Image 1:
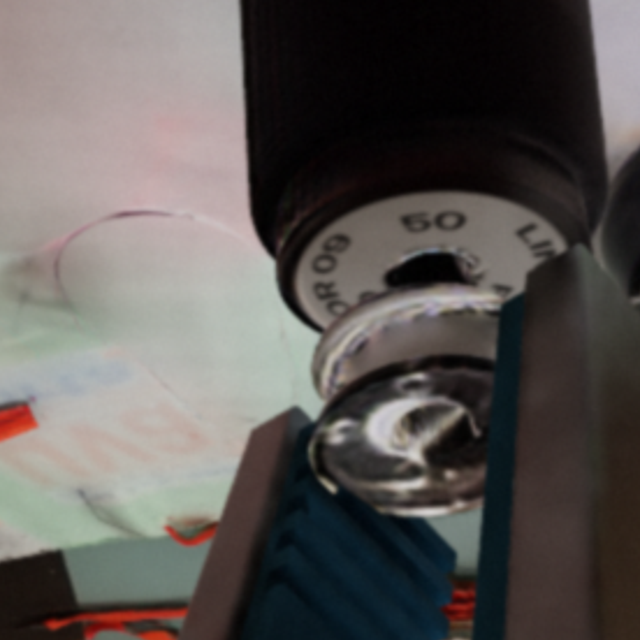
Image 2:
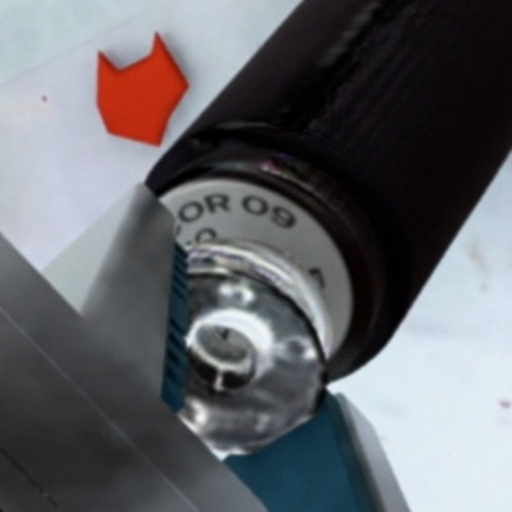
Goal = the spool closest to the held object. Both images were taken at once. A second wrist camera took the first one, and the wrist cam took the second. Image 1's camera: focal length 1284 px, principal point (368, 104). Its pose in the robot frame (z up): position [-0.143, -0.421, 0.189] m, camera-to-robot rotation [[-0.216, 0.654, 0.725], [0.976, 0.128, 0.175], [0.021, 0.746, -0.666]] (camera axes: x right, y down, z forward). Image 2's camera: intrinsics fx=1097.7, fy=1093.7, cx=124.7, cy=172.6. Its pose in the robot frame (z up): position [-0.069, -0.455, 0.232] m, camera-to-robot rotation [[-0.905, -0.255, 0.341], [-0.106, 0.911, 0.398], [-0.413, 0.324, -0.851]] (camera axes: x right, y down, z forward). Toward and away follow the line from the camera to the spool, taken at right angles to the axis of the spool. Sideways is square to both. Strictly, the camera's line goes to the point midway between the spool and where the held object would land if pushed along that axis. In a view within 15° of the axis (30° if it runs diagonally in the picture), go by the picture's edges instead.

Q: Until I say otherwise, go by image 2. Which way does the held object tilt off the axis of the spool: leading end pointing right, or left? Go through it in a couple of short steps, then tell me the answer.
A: Leading end at (238, 319)
10 mm back along its center line: (219, 367)
If it were straight, that would be at (206, 361)
The difference has a component of 13.6 px right
At about 9.77 px/mm, that's 13.6 / 9.77 = 1.4 mm
Its tail end leans asin(1.4 / 10) = 8° that way, so its leading end points left
So: left
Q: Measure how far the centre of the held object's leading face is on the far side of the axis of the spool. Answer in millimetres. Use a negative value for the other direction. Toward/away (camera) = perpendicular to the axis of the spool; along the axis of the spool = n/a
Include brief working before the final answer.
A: Image 2: leading end at (238, 319), spool at (242, 287)
Image 1: leading end at (425, 357), spool at (434, 275)
Let g be the gap along the axis, d the offset away from image 2's camera, and s the offset to the right in image 2
s ≈ 1.9 mm
In image 2 it looks 3.1 mm out along the axis: 0.52 g + 0.85 d - 0.01 s = 3.1
In image 1 it looks 7.5 mm out along the axis: 0.83 g + 0.36 d - 0.43 s = 7.5
Solving: g = 11.5 mm, d = -3.3 mm
So: -3.3
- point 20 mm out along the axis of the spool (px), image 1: (446, 461)
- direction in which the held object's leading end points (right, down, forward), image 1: [-0.07, -0.65, 0.76]
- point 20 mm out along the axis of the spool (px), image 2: (181, 364)
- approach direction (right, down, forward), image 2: [0.41, -0.32, 0.85]
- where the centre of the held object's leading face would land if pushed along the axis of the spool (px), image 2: (268, 278)
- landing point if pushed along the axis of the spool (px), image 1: (419, 255)
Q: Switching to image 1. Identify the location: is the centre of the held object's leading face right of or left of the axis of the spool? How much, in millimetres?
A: left, 1.4 mm
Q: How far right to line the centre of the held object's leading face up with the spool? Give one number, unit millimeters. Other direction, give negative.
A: 1.4
